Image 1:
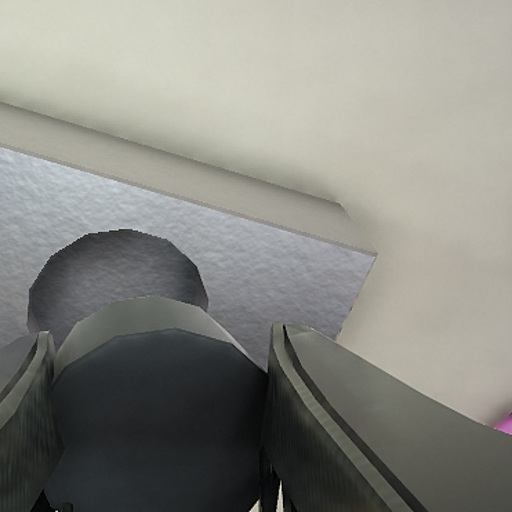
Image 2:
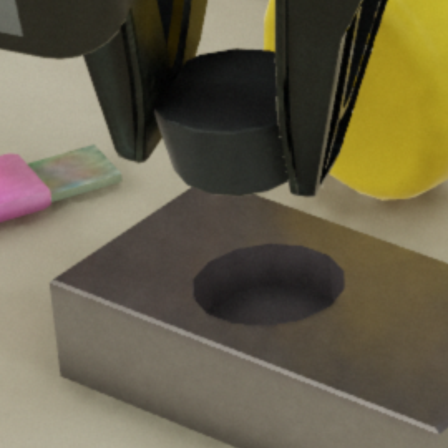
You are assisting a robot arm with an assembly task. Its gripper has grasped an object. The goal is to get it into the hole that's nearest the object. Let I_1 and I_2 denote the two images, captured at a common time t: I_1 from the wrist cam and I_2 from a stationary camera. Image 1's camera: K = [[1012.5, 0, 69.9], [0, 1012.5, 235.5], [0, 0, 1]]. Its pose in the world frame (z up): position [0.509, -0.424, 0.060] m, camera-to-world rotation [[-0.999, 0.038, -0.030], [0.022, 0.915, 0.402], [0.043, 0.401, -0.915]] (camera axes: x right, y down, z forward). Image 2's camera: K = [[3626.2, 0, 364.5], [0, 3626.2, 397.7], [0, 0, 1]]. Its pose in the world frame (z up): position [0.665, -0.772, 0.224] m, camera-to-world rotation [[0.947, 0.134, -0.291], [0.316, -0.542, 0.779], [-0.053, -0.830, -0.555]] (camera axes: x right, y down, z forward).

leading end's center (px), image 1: [144, 376]
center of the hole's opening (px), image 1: [117, 312]
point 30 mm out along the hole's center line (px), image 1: [145, 464]
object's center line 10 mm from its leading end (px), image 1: [156, 433]
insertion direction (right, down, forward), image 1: [-0.04, -0.40, 0.92]
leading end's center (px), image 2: [241, 164]
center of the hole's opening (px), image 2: [268, 284]
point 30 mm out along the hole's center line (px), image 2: [253, 98]
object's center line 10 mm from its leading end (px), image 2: [235, 101]
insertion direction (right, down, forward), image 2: [0.05, 0.83, 0.56]
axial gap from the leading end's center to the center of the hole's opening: 22.2 mm
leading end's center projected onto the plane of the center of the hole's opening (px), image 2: [252, 300]
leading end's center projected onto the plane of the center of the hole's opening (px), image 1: [123, 277]
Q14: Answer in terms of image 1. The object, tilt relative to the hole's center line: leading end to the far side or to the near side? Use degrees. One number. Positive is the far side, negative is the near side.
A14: 1.2
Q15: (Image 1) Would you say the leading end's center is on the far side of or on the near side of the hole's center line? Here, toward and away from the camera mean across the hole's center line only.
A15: near side
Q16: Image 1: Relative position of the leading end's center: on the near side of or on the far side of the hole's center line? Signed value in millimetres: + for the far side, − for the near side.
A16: -4.5
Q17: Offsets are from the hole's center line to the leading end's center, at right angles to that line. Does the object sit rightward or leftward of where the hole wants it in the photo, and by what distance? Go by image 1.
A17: Rightward, 1.5 mm
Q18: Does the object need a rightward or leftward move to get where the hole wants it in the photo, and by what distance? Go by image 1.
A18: Leftward, 1.5 mm
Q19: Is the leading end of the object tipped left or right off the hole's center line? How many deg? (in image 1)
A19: left, 0.3 degrees
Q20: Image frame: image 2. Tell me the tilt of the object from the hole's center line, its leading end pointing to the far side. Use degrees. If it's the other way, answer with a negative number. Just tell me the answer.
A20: 1.1
